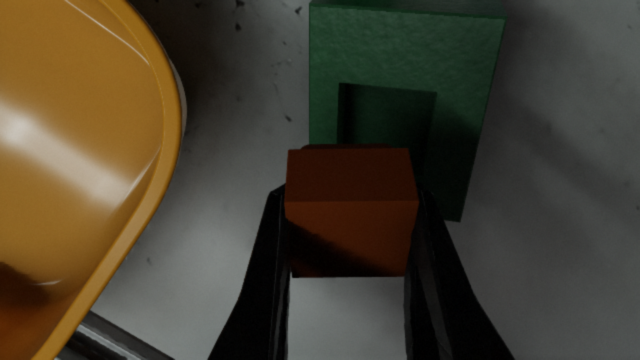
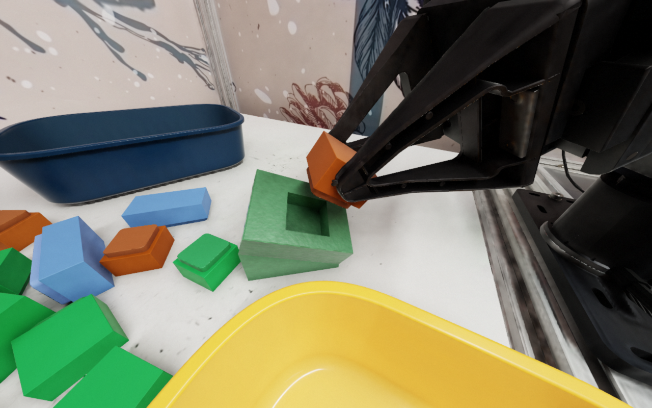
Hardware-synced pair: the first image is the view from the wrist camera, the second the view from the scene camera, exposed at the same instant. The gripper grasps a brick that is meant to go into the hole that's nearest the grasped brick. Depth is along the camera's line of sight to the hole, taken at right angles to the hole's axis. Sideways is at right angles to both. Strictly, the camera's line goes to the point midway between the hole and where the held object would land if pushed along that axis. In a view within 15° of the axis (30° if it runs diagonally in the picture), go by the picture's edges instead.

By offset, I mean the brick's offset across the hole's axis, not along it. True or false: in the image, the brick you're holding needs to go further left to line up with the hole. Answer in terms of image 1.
False
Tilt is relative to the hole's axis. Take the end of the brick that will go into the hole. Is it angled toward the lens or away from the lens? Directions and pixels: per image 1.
Toward the lens
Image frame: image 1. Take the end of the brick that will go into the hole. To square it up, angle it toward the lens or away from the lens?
Away from the lens
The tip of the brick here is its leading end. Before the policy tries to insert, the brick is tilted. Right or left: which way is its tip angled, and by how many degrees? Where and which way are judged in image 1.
Left, 15 degrees
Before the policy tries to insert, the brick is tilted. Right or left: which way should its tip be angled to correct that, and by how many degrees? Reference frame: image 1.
Right, 15 degrees
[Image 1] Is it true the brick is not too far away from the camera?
Yes
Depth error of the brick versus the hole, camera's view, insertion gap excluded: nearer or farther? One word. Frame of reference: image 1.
nearer
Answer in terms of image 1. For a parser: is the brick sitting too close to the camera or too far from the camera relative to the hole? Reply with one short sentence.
It is too close to the camera.
